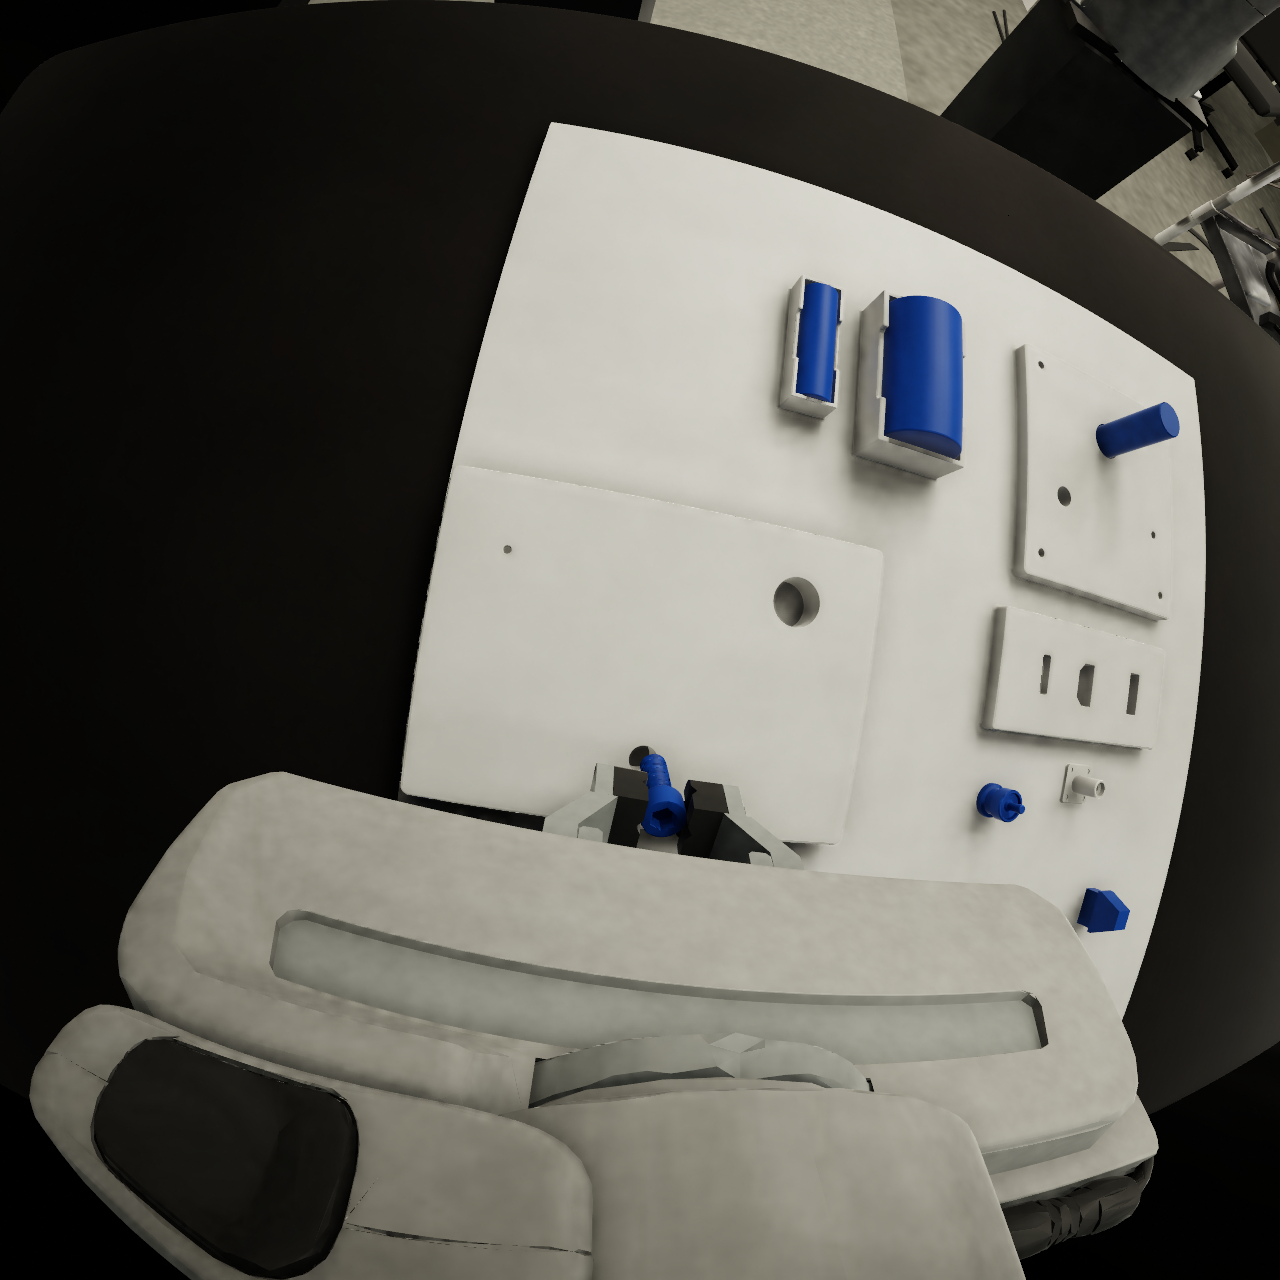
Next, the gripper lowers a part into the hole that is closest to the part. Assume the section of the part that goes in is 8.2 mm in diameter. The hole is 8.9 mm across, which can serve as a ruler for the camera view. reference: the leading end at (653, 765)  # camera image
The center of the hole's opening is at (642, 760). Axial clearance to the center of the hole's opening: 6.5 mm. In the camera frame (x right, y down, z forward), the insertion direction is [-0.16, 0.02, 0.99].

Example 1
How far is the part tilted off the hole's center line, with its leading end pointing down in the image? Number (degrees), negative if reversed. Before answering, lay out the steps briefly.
Leading end at (653, 765)
20 mm back along its center line: (660, 803)
If it were straight, that would be at (666, 777)
The difference has a component of 26.9 px down in the image
At about 3.45 px/mm, that's 26.9 / 3.45 = 7.8 mm
Its back end leans asin(7.8 / 20) = 23° that way, so its leading end points up in the image
Answer: -23
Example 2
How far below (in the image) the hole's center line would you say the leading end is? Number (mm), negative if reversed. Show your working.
Leading end at (653, 765), hole at (642, 760)
Gap along the axis ≈ 6.5 mm
Pushed straight in, it lands at (649, 761)
Its miss has a component of 1.8 px down in the image
Scale that way ≈ 3.09 px/mm
Offset = 1.8 / 3.09 = 0.6 mm
Answer: 0.6
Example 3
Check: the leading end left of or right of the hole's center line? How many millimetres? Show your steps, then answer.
Leading end at (653, 765), hole at (642, 760)
Gap along the axis ≈ 6.5 mm
Pushed straight in, it lands at (649, 761)
Its miss has a component of 6.6 px right
Scale that way ≈ 3.1 px/mm
Offset = 6.6 / 3.1 = 2.1 mm
Answer: 2.1 mm right
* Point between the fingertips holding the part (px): (661, 792)
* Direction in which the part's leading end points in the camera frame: [-0.09, -0.37, 0.92]
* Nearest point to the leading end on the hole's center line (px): (646, 763)
